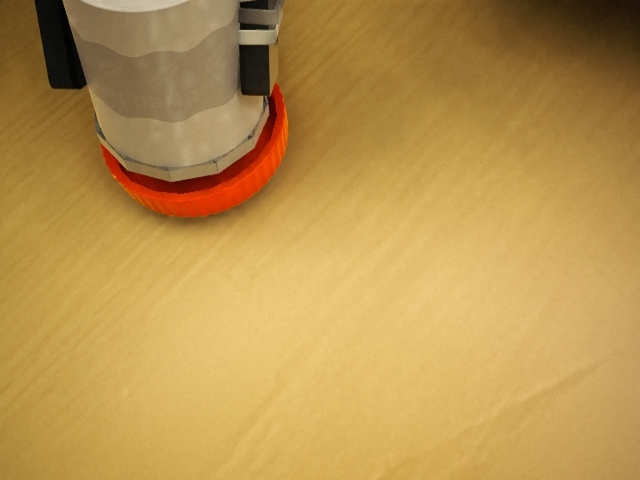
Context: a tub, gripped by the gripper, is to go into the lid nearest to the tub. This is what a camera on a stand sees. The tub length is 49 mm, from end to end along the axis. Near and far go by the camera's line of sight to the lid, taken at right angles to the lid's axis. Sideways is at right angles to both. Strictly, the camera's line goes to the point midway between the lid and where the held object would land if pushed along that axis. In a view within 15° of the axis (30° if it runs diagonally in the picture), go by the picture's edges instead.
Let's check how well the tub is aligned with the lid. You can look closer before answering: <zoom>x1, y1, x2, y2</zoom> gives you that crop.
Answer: <zoom>20, 0, 340, 320</zoom>
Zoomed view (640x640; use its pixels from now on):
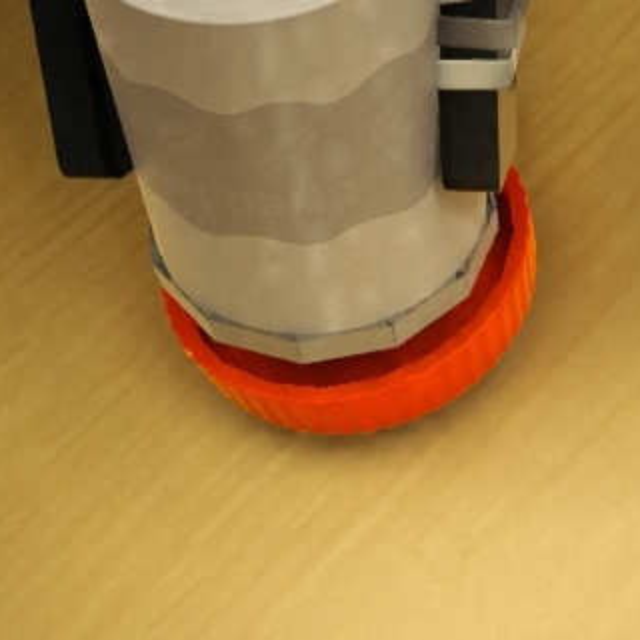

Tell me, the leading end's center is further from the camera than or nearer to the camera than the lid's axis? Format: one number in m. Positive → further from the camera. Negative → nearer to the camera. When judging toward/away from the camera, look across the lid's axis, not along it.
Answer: -0.0003

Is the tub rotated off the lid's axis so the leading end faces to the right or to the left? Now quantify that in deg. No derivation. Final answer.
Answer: Left, 8°

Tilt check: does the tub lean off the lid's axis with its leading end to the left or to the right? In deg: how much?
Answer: Left, 8°
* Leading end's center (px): [327, 223]
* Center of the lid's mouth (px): [343, 240]
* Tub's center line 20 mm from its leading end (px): [300, 112]
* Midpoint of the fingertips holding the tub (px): [303, 172]
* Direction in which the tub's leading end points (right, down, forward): [-0.01, 0.50, 0.86]
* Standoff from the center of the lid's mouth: 0.0047 m
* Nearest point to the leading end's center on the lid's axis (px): [333, 218]
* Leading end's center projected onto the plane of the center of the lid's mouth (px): [337, 245]
